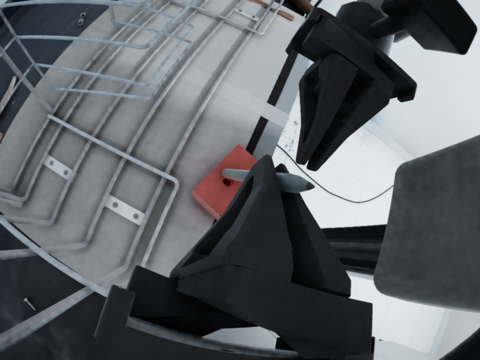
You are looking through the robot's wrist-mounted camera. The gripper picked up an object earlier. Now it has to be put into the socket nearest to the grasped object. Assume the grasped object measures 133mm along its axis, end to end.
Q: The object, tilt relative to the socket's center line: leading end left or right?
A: left
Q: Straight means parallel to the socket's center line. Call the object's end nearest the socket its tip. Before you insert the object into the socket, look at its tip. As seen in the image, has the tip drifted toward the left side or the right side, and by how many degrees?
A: The left side, 3.8 degrees
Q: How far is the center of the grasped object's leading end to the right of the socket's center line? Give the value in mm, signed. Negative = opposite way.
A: -3.3
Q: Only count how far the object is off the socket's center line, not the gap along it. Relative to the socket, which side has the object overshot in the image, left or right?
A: Left
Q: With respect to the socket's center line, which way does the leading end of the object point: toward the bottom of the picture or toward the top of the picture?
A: up
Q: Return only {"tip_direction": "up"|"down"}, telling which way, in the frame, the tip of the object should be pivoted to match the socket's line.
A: {"tip_direction": "down"}
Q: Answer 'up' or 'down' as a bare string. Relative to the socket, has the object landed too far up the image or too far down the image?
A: up
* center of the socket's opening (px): (228, 180)
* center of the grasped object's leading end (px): (226, 173)
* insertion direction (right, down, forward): [-0.25, 0.20, 0.95]
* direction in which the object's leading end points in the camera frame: [-0.31, -0.07, 0.95]
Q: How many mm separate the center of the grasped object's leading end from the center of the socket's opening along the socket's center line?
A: Unclear from this far: about 0 to 13 mm. A closer look would help.
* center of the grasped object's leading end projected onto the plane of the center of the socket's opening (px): (225, 174)
